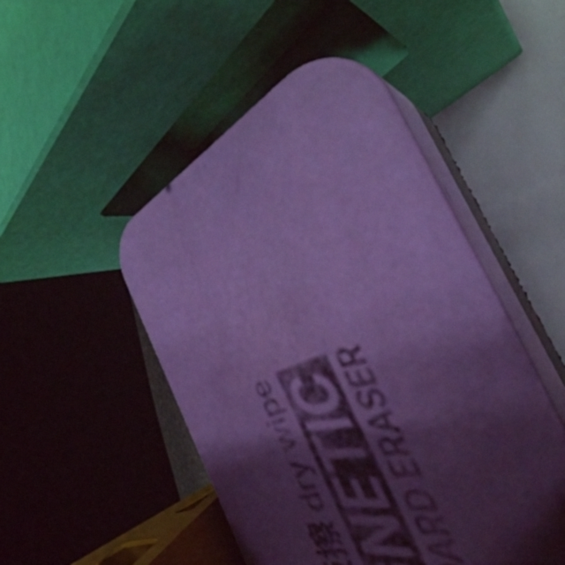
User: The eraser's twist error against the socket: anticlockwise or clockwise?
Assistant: The twist error is clockwise.

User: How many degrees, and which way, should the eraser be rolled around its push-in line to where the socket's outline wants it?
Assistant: 6° counterclockwise.

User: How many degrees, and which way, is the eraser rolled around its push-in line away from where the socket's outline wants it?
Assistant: 6° clockwise.

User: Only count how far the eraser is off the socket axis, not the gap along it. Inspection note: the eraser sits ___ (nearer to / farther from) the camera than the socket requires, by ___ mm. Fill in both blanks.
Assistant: Nearer to, 4 mm

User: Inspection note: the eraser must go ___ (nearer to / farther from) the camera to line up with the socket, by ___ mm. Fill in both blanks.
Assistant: Farther from, 4 mm

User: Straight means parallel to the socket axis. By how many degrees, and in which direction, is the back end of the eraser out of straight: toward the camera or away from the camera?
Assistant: 3°, away from the camera

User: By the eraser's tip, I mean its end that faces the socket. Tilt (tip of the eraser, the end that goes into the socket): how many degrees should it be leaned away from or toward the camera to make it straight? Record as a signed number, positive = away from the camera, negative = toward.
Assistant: 3°

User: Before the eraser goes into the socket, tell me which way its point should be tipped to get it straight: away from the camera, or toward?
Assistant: Away
